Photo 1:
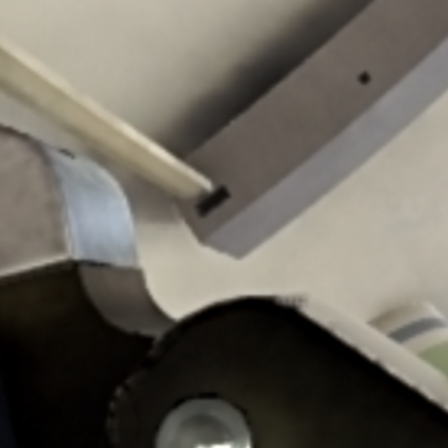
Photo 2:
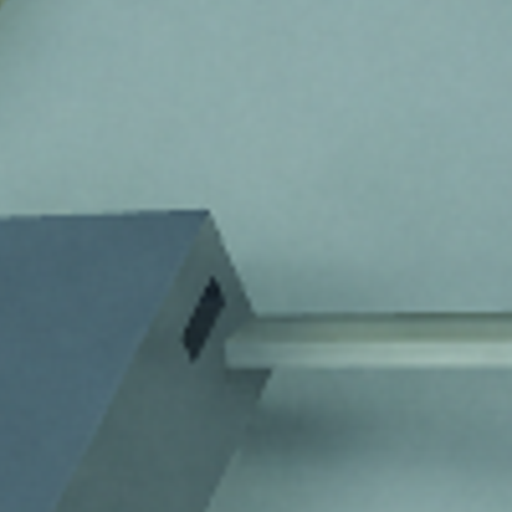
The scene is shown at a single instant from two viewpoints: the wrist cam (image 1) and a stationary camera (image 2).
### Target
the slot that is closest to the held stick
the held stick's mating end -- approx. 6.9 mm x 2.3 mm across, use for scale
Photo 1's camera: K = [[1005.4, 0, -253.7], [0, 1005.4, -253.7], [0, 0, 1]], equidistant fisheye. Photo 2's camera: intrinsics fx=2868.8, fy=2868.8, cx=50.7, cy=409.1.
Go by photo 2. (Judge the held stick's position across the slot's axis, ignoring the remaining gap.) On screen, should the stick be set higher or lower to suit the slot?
higher

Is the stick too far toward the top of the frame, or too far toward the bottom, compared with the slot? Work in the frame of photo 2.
Too far toward the bottom

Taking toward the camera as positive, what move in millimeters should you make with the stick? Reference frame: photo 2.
3 mm

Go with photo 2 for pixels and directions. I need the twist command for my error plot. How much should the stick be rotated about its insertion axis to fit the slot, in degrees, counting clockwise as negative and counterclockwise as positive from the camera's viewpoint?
21°
